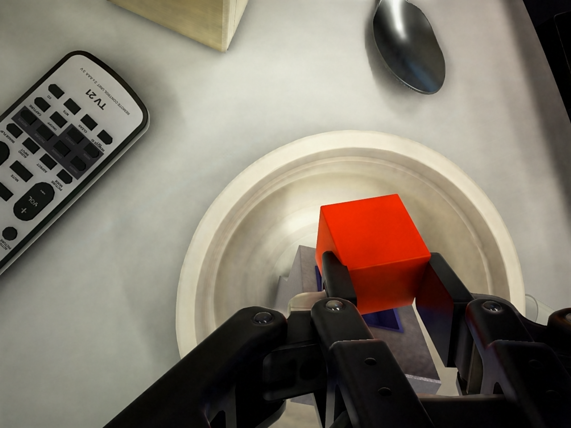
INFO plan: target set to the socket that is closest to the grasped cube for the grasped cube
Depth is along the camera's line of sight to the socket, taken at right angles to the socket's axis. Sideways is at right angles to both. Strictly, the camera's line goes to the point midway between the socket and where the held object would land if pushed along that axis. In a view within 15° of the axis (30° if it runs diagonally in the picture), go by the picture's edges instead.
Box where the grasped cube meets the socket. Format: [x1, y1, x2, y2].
[230, 170, 470, 410]
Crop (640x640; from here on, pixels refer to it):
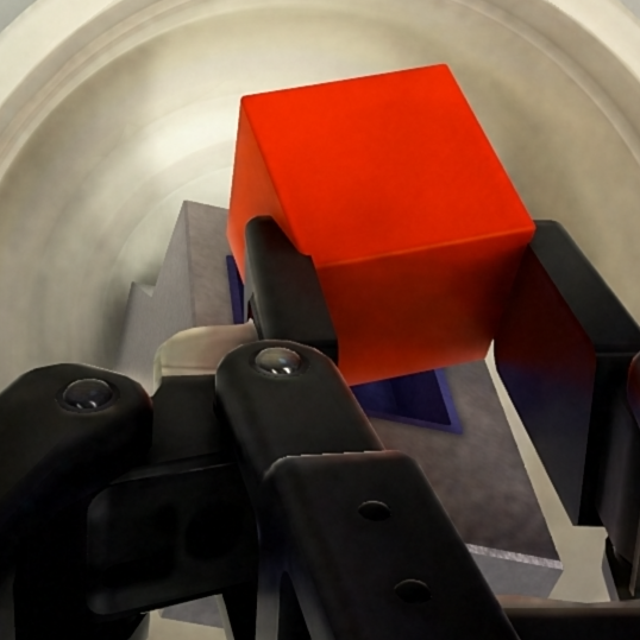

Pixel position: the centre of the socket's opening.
[337, 339]

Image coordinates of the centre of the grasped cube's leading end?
[351, 293]

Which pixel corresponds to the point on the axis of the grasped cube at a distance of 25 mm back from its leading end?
[374, 177]

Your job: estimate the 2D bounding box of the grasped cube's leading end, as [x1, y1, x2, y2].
[225, 199, 488, 400]

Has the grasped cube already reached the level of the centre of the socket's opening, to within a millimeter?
No

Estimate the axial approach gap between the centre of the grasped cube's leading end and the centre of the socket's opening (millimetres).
13 mm

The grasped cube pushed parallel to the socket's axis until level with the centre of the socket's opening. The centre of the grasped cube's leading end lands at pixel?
[321, 363]

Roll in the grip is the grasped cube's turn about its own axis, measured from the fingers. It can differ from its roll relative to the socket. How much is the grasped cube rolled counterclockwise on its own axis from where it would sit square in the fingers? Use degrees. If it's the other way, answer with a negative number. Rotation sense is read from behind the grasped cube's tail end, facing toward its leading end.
13

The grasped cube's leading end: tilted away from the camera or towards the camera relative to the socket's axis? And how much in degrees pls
Away, 22 deg

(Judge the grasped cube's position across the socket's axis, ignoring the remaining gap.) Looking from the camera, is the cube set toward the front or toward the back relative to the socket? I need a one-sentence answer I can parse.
It is set toward the front.

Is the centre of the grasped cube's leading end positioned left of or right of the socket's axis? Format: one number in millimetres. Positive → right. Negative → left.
-1

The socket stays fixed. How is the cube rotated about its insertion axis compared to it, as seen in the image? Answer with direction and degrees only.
counterclockwise 15 degrees

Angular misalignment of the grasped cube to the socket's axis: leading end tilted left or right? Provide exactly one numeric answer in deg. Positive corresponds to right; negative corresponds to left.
7

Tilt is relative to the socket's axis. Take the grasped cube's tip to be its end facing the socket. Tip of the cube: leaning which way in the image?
Right
